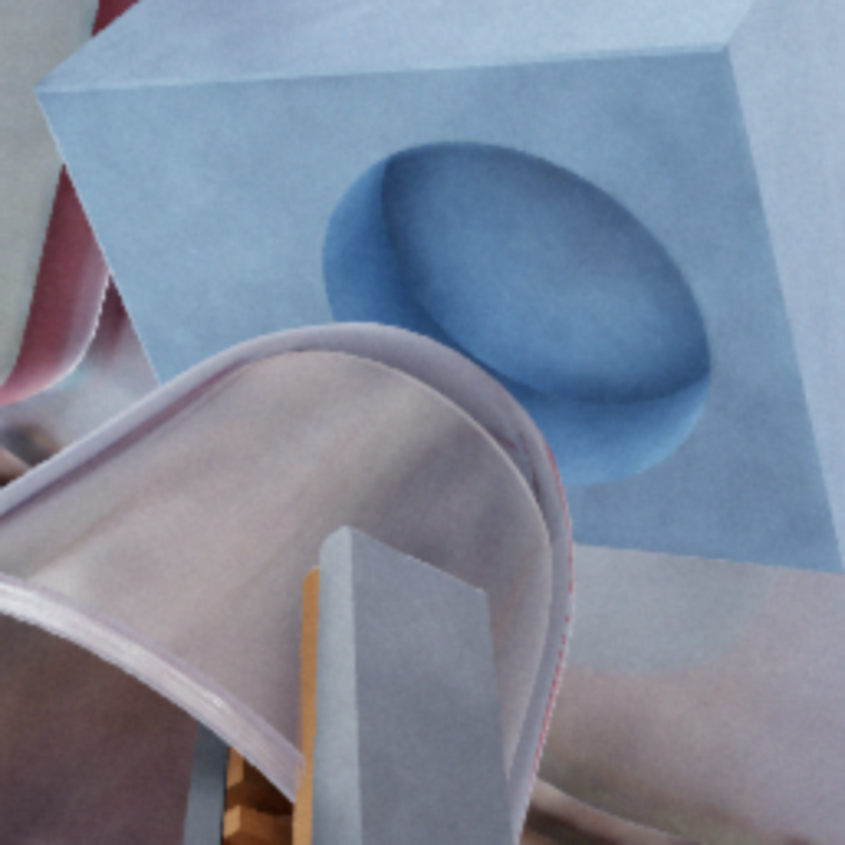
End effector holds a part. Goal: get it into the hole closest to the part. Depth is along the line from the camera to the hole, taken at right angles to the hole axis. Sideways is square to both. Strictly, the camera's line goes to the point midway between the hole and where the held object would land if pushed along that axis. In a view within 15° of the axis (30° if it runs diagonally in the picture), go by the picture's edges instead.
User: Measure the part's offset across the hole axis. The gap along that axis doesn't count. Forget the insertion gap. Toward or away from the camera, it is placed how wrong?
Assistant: Too much toward the camera
